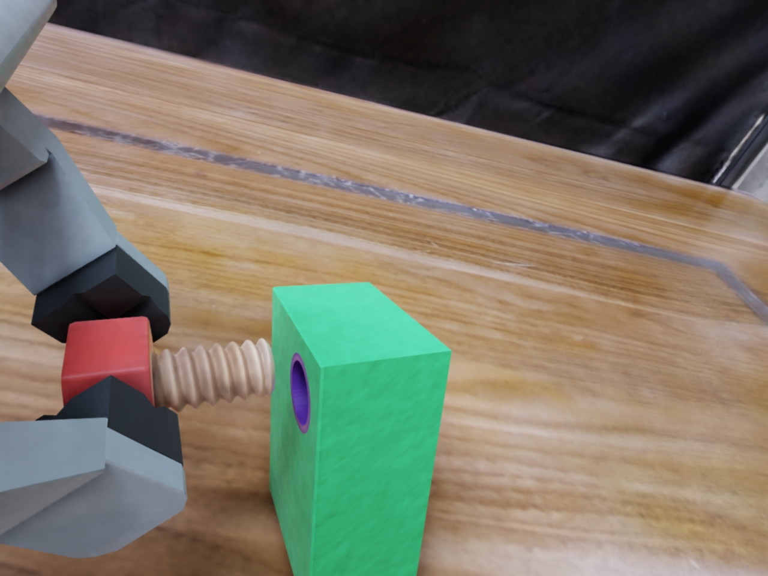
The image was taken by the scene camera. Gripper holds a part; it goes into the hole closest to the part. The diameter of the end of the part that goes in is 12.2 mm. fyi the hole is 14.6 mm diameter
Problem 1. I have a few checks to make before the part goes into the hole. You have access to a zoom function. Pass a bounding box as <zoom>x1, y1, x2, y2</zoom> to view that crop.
<zoom>0, 146, 430, 576</zoom>
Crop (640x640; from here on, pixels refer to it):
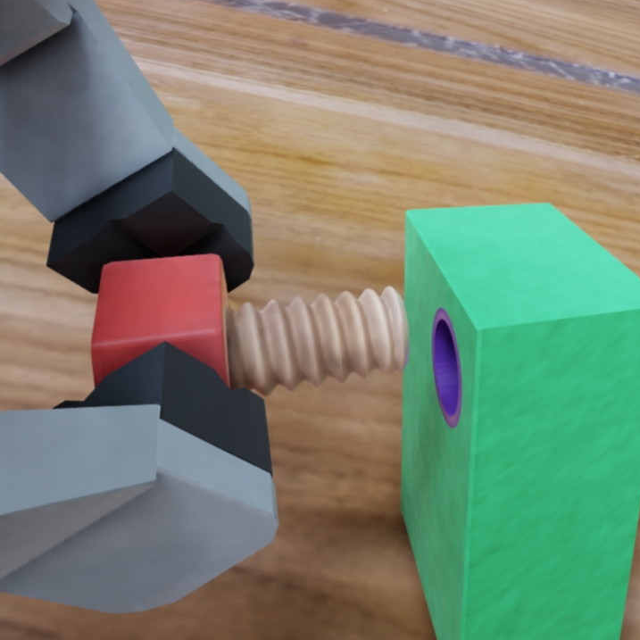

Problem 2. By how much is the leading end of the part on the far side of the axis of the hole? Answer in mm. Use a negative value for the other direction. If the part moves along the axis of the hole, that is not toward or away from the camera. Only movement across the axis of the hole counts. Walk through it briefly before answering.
Leading end at [401, 329], hole at [445, 367]
Gap along the axis ≈ 7.4 mm
Pushed straight in, it lands at [454, 322]
Its miss has a component of 12.7 px toward the camera
Scale that way ≈ 1.62 px/mm
Offset = 12.7 / 1.62 = 7.8 mm
So: -7.8

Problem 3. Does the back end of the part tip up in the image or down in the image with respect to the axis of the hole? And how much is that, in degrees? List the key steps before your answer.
Leading end at [401, 329]
30 mm back along its center line: [148, 364]
If it were straight, that would be at [149, 360]
The difference has a component of 5.0 px down in the image
At about 8.46 px/mm, that's 5.0 / 8.46 = 0.6 mm
Its back end leans asin(0.6 / 30) = 1° that way, so its leading end points up in the image
So: Down, 1°

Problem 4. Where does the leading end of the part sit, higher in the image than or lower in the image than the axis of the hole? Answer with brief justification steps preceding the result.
Leading end at [401, 329], hole at [445, 367]
Gap along the axis ≈ 7.4 mm
Pushed straight in, it lands at [454, 322]
Its miss has a component of 42.9 px up in the image
Scale that way ≈ 6.86 px/mm
Offset = 42.9 / 6.86 = 6.3 mm
So: Higher

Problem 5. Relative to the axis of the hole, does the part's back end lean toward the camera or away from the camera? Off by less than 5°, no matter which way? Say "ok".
ok

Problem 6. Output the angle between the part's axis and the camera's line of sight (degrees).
79°

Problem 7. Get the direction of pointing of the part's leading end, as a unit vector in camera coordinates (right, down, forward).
[0.90, -0.07, 0.44]

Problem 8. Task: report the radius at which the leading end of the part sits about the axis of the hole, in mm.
10.0 mm
